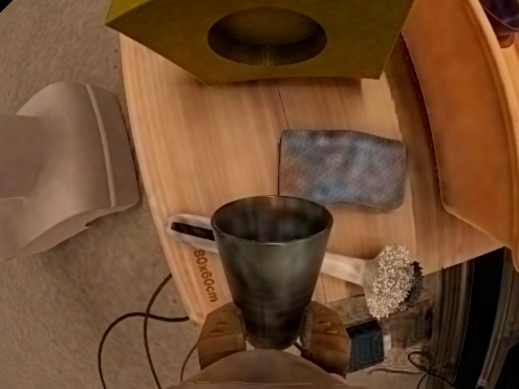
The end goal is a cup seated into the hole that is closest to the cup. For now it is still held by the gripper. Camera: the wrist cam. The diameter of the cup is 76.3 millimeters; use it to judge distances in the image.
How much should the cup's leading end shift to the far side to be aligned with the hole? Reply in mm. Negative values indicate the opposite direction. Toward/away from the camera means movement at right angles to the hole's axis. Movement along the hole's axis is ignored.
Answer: -0.3
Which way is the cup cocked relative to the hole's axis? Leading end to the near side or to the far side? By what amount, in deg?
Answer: 14.3° to the near side
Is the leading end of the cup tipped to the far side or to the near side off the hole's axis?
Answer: Near side
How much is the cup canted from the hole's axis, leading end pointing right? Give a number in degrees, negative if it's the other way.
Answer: -0.9
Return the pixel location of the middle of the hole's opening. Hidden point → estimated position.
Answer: [267, 41]
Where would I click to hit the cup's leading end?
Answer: [271, 213]
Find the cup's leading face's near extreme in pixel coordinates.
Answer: [273, 243]
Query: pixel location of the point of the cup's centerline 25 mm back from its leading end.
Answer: [272, 249]
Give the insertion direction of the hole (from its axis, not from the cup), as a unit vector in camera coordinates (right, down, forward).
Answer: [0.01, -0.96, -0.27]
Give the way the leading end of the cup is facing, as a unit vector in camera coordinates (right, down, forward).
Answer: [0.00, -0.86, -0.50]
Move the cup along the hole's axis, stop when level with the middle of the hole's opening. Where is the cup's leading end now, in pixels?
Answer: [274, 42]
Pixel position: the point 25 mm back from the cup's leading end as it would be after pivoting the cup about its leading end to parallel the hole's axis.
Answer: [271, 252]
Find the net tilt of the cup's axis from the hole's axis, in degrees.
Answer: 14.4
